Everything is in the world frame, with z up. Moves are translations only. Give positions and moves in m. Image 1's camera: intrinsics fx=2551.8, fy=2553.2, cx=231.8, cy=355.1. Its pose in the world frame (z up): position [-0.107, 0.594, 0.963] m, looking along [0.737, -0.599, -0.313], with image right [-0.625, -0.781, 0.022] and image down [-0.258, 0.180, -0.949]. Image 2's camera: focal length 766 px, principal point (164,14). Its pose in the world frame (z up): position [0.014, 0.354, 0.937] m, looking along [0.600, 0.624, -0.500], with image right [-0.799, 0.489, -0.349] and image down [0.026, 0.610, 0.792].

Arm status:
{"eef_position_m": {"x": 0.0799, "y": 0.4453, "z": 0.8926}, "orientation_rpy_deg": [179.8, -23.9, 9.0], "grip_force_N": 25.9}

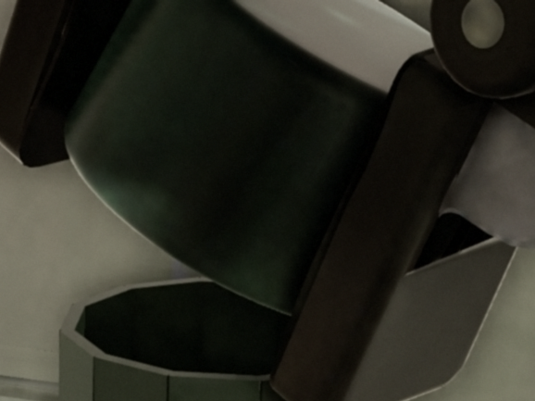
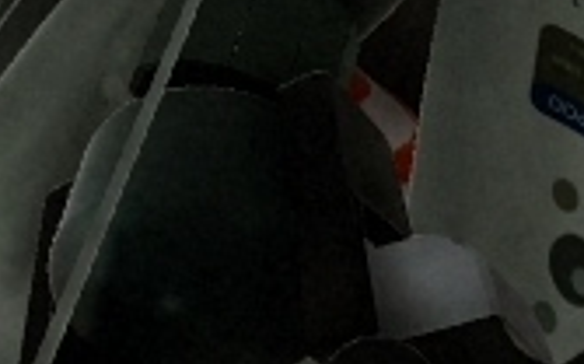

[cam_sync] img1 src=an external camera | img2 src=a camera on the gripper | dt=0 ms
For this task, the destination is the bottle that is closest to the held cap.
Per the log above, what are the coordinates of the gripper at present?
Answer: {"x": 0.0799, "y": 0.4453, "z": 0.8926}

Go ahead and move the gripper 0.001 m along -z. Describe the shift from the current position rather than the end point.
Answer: {"x": 0.0000, "y": 0.0000, "z": -0.0010}
